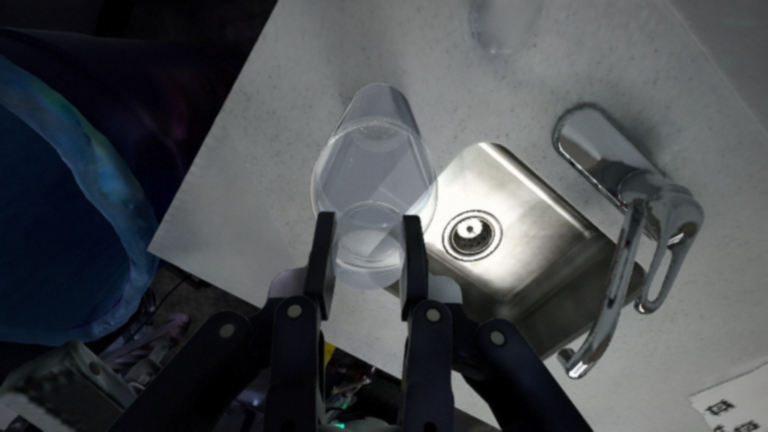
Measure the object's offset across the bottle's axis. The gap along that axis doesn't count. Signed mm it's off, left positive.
1 mm

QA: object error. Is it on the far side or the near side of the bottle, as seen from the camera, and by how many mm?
Near side, 2 mm
